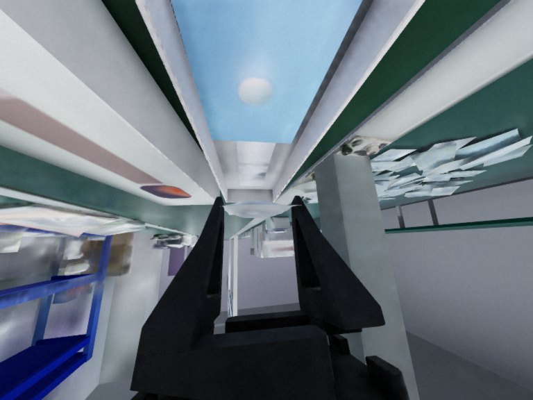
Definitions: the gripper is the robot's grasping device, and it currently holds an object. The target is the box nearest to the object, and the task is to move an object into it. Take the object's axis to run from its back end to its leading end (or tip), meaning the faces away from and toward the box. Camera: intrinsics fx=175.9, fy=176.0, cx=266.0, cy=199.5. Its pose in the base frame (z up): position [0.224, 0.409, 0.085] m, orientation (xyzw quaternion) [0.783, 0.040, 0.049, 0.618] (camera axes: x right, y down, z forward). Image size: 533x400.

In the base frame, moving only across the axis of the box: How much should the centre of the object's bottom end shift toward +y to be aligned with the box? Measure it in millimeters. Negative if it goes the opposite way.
21.0

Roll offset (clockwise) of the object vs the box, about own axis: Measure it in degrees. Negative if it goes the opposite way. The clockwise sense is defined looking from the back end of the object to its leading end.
-2

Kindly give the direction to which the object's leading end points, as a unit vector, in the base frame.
[0.01, 0.07, -1.00]

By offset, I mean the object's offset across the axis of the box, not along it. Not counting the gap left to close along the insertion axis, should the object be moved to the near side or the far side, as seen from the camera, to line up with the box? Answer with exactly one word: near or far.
near

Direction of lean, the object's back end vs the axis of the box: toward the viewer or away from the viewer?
away

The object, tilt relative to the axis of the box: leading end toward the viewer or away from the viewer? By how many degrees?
toward, 4°

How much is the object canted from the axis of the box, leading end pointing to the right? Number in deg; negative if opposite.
1

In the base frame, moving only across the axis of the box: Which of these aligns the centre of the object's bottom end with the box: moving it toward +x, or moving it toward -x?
-x

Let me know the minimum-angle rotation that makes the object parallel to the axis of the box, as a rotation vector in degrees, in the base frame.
[-4, 0, 0]

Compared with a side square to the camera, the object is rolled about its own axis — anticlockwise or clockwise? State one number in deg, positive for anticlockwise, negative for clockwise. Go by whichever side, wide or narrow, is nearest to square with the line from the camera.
-2

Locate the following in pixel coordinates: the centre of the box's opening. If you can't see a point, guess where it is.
(255, 170)

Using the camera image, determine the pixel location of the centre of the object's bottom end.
(256, 204)

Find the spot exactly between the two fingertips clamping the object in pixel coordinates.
(258, 199)

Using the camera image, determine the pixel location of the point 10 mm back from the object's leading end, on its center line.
(256, 215)

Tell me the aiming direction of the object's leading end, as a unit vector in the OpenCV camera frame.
[-0.01, -0.99, 0.16]

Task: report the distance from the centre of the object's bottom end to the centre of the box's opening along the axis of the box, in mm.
22.9 mm

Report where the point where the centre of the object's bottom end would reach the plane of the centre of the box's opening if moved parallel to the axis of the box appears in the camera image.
(255, 179)

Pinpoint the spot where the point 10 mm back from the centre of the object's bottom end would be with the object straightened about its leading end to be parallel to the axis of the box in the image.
(256, 215)

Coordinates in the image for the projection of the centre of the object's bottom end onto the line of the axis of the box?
(256, 198)

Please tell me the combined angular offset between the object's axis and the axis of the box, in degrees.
4°
